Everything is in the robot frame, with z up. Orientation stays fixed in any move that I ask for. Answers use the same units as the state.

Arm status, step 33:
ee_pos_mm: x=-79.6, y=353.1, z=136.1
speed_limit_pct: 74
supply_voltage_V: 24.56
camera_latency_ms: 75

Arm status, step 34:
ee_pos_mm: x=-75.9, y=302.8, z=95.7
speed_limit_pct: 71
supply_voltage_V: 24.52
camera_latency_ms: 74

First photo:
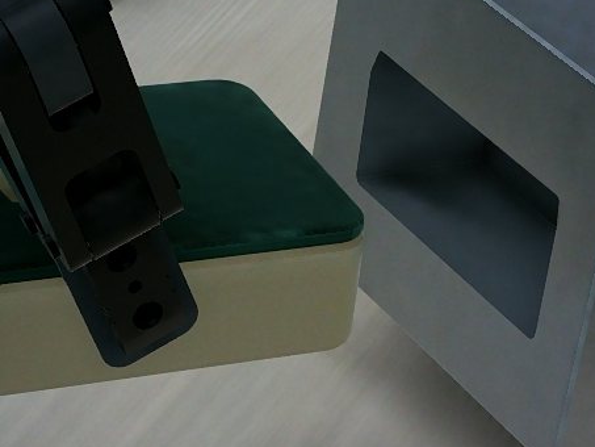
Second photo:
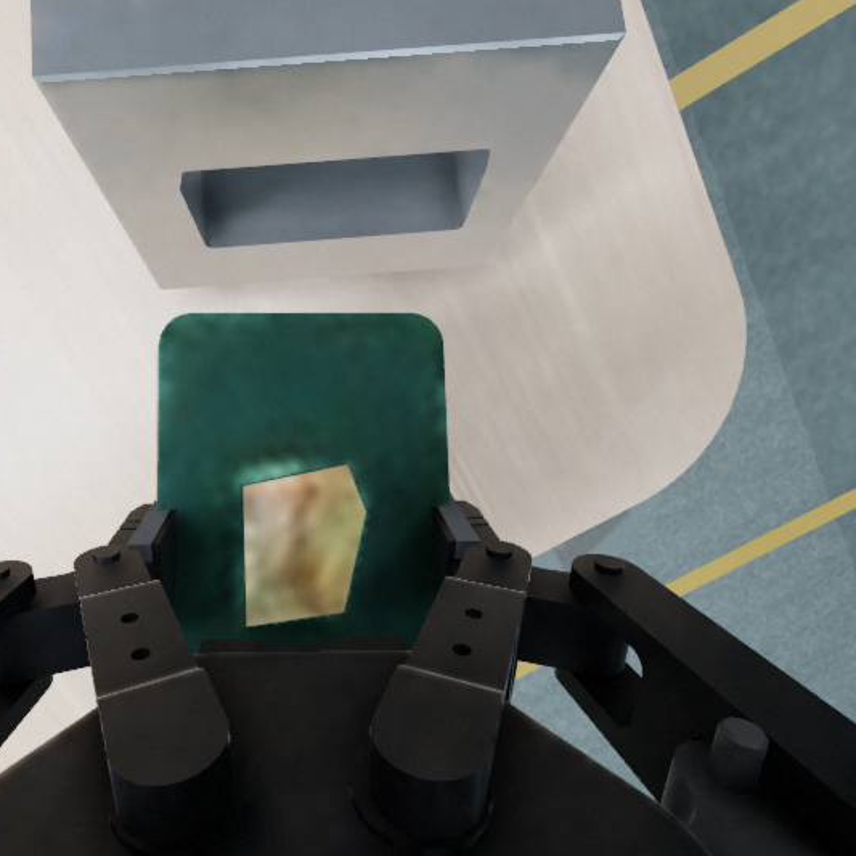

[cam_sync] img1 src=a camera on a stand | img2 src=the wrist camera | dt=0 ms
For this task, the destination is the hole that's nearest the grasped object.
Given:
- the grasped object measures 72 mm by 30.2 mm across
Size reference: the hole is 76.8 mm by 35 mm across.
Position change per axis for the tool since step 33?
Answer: x=3.7, y=-50.3, z=-40.4

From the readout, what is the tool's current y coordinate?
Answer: 302.8 mm

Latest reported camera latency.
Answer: 74 ms
